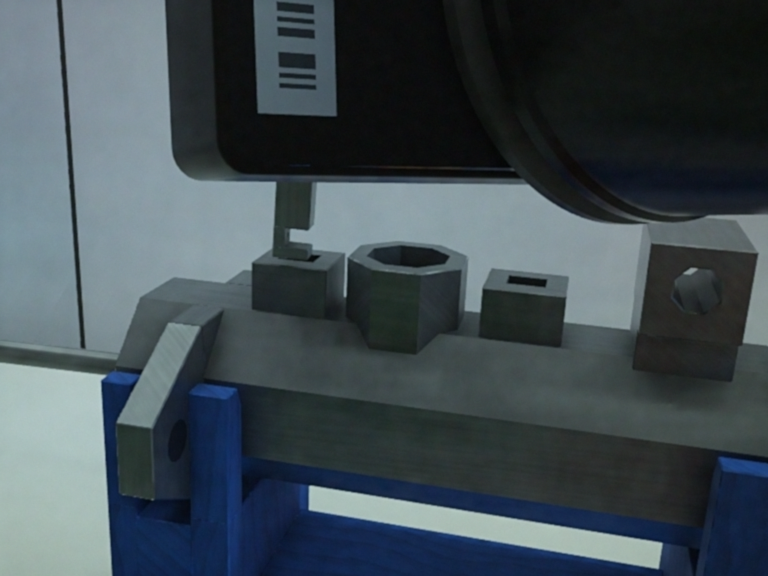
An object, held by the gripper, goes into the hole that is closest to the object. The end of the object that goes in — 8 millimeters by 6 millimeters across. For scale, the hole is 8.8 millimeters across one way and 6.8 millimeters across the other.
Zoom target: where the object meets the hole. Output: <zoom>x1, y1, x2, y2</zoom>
<zoom>200, 150, 360, 310</zoom>
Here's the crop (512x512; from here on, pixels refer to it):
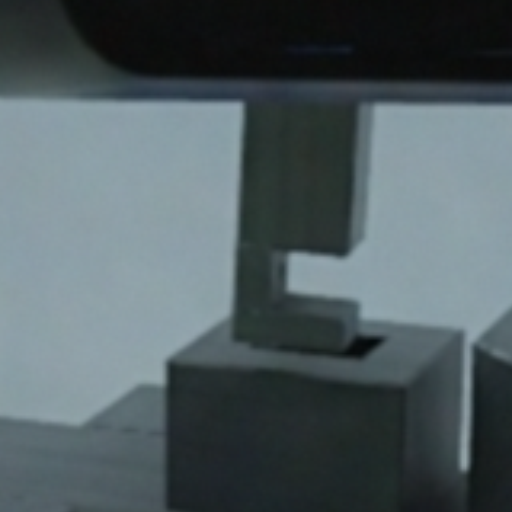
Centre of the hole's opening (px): [319, 342]
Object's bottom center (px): [294, 338]
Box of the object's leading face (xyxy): [228, 321, 359, 356]
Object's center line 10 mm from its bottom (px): [303, 198]
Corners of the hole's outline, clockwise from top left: [246, 348], [277, 325], [390, 337], [362, 360]
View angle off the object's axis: 75°
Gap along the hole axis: 3 mm
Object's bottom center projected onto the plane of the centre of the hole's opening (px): [294, 375]
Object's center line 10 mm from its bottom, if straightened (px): [296, 198]
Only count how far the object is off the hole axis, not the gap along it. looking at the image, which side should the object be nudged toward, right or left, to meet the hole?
right
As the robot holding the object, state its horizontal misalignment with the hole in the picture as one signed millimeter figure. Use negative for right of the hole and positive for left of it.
+2 mm
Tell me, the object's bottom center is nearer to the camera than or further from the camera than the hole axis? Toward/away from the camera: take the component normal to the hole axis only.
Nearer
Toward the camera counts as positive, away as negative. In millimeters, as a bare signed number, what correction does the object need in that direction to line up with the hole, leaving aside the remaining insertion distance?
-9
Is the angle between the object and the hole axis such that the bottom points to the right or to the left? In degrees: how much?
3° left
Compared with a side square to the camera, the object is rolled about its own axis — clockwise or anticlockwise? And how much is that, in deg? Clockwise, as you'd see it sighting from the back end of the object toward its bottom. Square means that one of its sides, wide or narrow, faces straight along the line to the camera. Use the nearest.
12° clockwise
